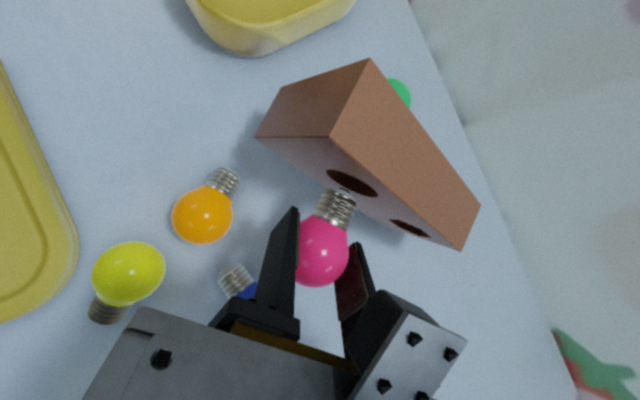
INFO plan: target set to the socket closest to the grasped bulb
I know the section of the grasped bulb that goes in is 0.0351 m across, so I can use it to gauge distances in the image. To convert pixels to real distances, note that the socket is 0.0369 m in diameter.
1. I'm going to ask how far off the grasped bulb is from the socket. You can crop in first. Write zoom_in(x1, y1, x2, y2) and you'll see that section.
zoom_in(270, 100, 470, 300)
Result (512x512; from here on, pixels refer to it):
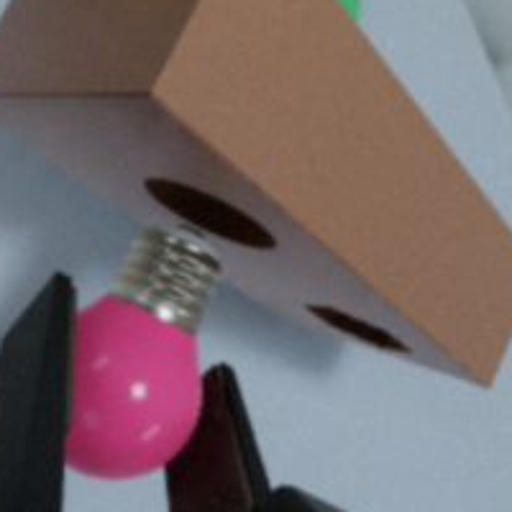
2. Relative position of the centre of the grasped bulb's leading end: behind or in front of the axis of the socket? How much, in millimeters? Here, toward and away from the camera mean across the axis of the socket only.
Unclear from this view: somewhere between 0.0 mm and 12.0 mm behind. I'd look again from closer, or from another side.
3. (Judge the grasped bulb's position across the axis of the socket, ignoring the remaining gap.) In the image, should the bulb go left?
No
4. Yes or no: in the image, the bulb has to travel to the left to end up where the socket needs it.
No
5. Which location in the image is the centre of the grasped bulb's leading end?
(192, 228)
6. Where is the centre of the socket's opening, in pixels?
(208, 215)
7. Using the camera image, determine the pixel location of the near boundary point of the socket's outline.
(217, 198)
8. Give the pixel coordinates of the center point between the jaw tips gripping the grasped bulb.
(120, 356)
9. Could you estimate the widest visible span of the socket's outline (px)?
147
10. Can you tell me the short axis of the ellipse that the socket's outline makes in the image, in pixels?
34
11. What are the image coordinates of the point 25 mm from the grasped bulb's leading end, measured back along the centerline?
(150, 315)
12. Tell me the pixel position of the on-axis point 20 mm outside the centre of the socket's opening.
(173, 285)
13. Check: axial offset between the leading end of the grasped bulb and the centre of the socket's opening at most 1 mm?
no
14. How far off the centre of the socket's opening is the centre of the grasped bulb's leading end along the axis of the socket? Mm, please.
4.2 mm
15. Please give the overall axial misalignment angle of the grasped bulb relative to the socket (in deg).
1
